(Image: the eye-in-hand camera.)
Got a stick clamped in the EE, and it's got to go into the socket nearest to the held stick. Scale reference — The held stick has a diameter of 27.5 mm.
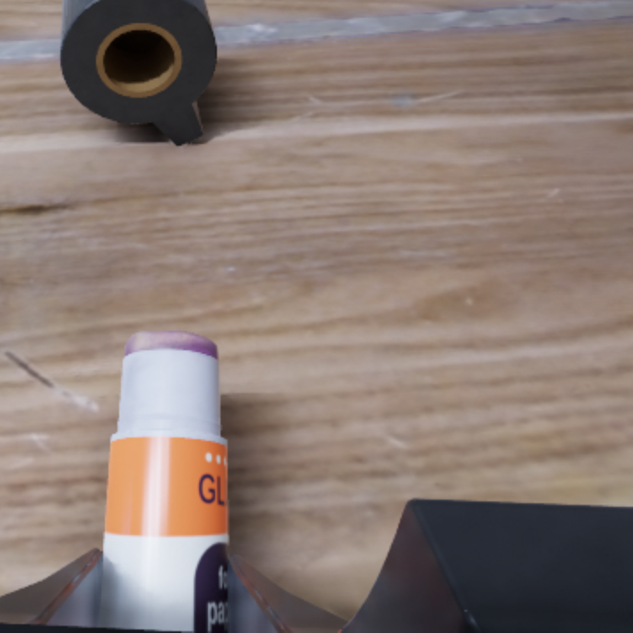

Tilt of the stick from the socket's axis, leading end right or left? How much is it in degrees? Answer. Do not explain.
right, 8 deg
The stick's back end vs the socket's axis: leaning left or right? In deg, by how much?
left, 8 deg
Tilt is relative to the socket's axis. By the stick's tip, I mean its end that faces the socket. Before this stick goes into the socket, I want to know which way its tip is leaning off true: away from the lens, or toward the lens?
Toward the lens
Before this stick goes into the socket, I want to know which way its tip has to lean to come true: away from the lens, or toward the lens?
Away from the lens
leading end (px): (171, 340)
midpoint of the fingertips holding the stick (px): (159, 568)
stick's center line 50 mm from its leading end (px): (164, 563)
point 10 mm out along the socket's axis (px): (140, 76)
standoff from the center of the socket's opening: 129.4 mm
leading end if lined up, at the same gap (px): (170, 339)
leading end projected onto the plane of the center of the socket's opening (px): (139, 62)
